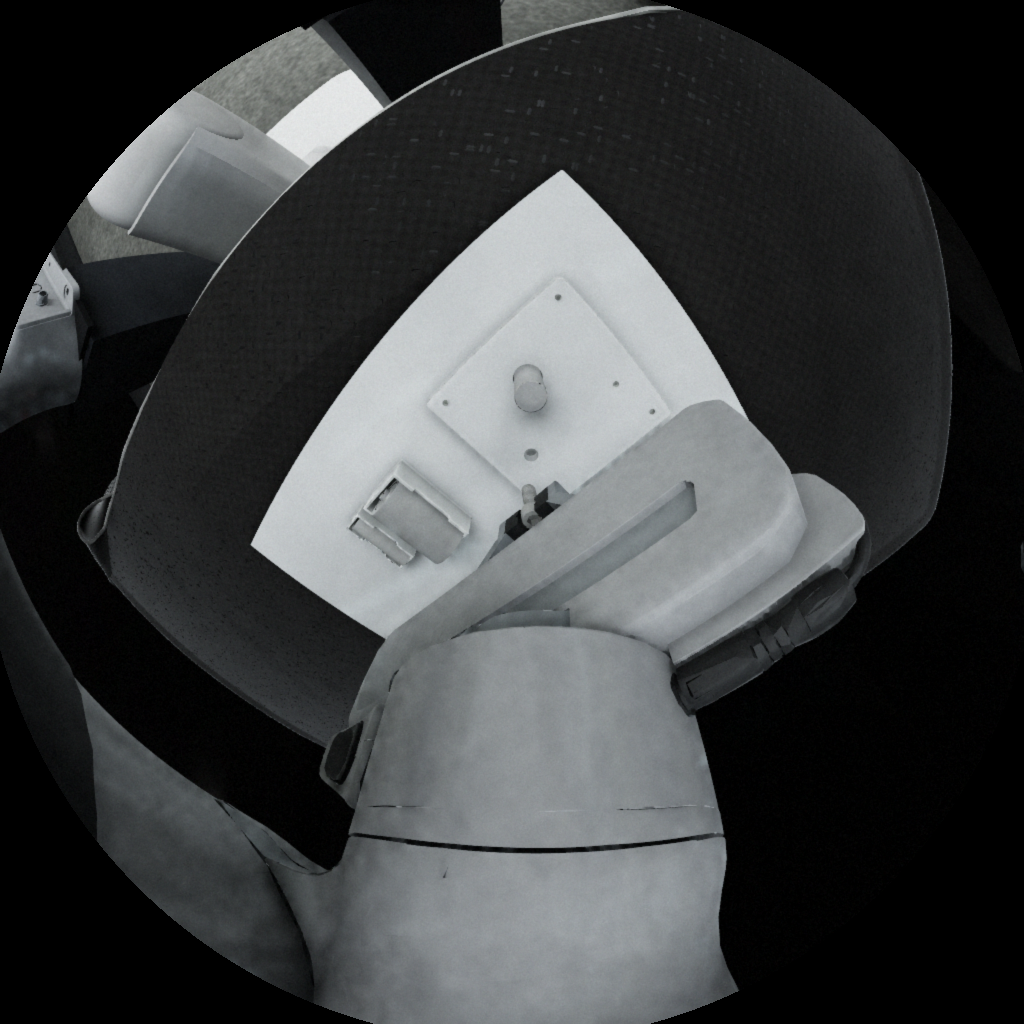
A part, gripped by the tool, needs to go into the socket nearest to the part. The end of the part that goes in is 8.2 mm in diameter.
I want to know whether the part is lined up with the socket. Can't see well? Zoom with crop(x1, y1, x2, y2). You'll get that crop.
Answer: crop(460, 410, 580, 530)
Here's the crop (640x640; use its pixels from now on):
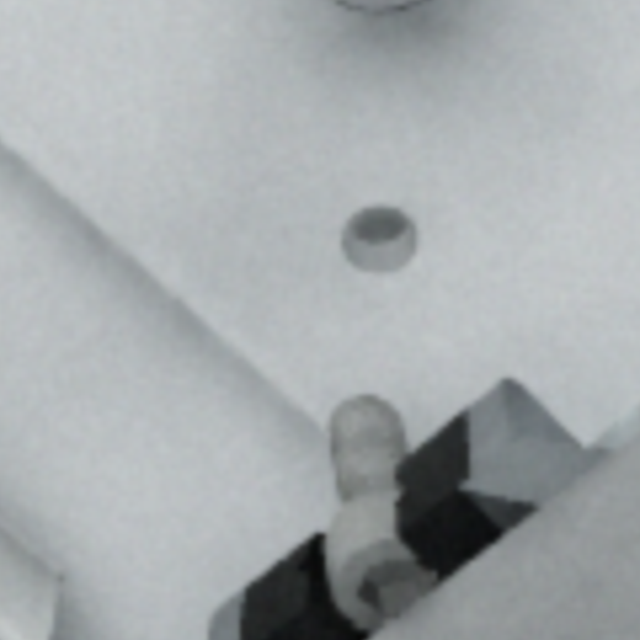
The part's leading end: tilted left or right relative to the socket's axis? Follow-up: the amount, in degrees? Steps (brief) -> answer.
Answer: Leading end at x=365, y=425
20 mm back along its center line: x=386, y=536
If it were straight, that would be at x=371, y=524
The difference has a component of 13.6 px right
At about 9.92 px/mm, that's 13.6 / 9.92 = 1.4 mm
Its rear end leans asin(1.4 / 20) = 4° that way, so its leading end points left
Answer: left, 4 degrees
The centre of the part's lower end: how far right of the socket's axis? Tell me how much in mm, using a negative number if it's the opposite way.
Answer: -3.5
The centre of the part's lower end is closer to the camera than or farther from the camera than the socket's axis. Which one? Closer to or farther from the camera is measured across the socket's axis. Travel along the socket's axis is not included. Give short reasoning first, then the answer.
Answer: Leading end at x=365, y=425, socket at x=380, y=241
Gap along the axis ≈ 27.5 mm
Pushed straight in, it lands at x=357, y=312
Its miss has a component of 69.5 px farther from the camera
Scale that way ≈ 7.48 px/mm
Offset = 69.5 / 7.48 = 9.3 mm
Answer: farther
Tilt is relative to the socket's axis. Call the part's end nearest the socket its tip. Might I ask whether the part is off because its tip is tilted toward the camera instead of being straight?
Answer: Yes
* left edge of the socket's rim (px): x=342, y=244
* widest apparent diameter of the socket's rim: 75 px
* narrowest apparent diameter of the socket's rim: 67 px
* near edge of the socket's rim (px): x=377, y=207
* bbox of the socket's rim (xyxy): [343, 207, 417, 274]
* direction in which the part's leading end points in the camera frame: [-0.07, -0.61, 0.79]
